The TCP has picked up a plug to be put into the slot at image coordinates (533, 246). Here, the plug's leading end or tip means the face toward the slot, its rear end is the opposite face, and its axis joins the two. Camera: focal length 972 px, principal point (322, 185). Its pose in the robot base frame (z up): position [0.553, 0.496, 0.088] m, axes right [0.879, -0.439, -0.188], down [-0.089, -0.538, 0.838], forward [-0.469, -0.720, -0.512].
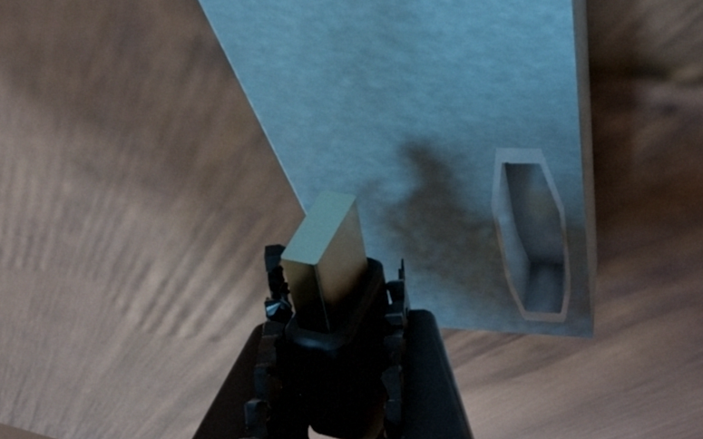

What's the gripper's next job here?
Tilt the plug's rear end 12 degrees right and 15 degrees farther from the camera, pivoting on its leading end. Move the plug 21.5 mm right and 8.8 mm farther from the camera. Then push it straight in.

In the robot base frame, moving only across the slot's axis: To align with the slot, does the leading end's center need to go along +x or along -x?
+x

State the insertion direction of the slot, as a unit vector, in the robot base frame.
[0.00, 0.00, -1.00]

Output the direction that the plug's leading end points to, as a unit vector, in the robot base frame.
[0.09, -0.32, -0.94]

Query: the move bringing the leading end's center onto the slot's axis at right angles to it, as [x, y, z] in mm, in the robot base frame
[16.3, -16.6, 0.0]
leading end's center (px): (368, 308)
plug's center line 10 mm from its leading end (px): (339, 364)
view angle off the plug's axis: 53 degrees
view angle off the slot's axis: 61 degrees
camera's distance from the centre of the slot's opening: 14.7 cm
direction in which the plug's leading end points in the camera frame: [0.39, -0.63, 0.67]
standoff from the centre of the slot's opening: 17.7 mm
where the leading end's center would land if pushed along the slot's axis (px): (388, 196)
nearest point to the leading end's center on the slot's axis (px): (523, 358)
